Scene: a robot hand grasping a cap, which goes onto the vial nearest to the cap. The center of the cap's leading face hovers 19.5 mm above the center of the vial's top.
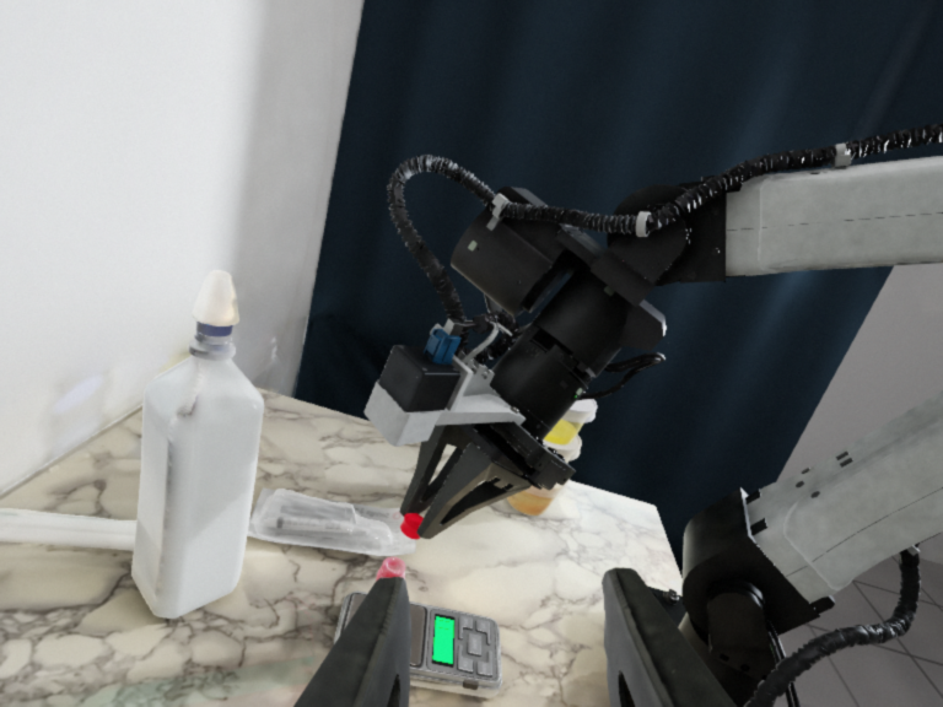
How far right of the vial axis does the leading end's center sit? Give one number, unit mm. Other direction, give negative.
4.3
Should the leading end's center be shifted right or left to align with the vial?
Left
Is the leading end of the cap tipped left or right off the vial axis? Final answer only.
Left
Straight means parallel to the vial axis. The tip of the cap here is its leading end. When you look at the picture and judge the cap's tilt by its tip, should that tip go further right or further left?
The tip should go further right.
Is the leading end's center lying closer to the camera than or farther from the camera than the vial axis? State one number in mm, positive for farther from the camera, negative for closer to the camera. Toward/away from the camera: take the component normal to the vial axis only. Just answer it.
12.8
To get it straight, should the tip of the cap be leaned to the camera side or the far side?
Lean it 5.5° to the far side.
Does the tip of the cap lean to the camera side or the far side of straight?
It leans to the camera side, by 5.5°.
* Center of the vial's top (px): (394, 564)
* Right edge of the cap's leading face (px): (420, 536)
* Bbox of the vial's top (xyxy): [382, 556, 405, 573]
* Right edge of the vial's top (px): (405, 567)
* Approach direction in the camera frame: [-0.27, 0.90, 0.34]
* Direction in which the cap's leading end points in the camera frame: [-0.50, 0.84, 0.23]
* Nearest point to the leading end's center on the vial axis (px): (400, 541)
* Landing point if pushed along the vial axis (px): (404, 553)
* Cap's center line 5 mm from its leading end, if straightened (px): (412, 525)
